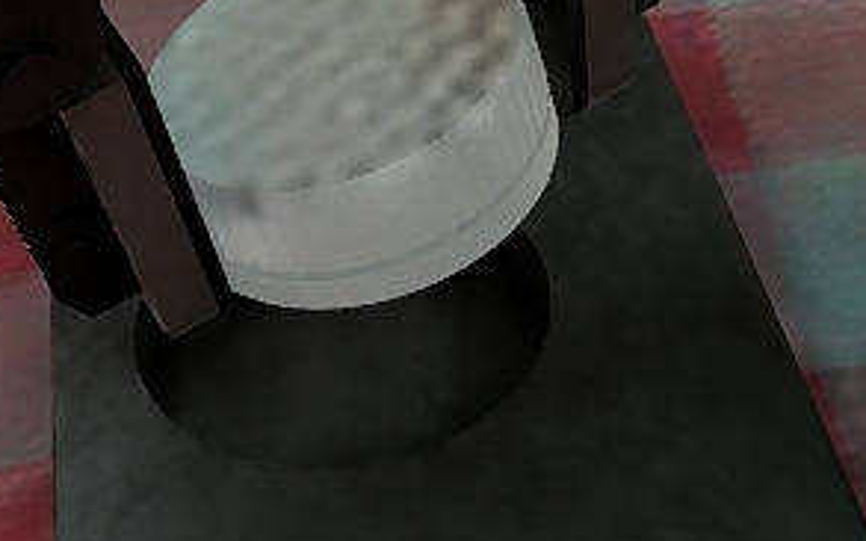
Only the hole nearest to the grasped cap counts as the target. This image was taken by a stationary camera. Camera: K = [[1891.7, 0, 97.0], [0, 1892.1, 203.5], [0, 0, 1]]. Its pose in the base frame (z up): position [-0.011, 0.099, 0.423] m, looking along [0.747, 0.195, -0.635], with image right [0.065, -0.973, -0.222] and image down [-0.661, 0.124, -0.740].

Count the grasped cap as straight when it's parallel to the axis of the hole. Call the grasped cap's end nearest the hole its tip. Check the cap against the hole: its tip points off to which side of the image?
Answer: Right
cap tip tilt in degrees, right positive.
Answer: 7.3
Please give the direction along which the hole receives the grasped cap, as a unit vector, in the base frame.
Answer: [0.00, 0.00, -1.00]
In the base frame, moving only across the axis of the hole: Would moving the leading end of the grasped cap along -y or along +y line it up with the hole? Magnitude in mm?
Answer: +y, 5 mm
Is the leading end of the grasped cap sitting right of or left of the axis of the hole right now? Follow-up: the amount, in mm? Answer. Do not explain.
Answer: right, 5 mm
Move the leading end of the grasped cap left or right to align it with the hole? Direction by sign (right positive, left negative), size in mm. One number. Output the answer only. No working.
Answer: -5
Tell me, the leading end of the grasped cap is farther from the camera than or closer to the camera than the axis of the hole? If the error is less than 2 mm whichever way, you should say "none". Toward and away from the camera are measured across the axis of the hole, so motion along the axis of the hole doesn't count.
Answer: farther
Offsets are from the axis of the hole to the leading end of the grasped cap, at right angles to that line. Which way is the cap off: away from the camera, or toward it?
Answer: away
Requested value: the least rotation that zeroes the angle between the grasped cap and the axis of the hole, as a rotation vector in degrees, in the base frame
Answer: [7, 2, 0]
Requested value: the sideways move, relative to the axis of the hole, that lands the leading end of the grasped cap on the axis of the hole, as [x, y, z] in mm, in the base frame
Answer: [-3.3, 4.5, 0.0]
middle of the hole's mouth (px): [337, 308]
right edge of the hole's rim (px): [546, 271]
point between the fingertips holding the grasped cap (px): [338, 105]
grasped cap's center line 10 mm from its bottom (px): [334, 85]
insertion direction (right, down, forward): [0.22, 0.74, 0.64]
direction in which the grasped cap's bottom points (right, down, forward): [0.34, 0.70, 0.63]
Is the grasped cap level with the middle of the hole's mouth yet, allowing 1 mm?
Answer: no
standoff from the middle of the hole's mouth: 15 mm
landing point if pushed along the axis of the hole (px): [383, 279]
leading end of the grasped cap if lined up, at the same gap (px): [314, 195]
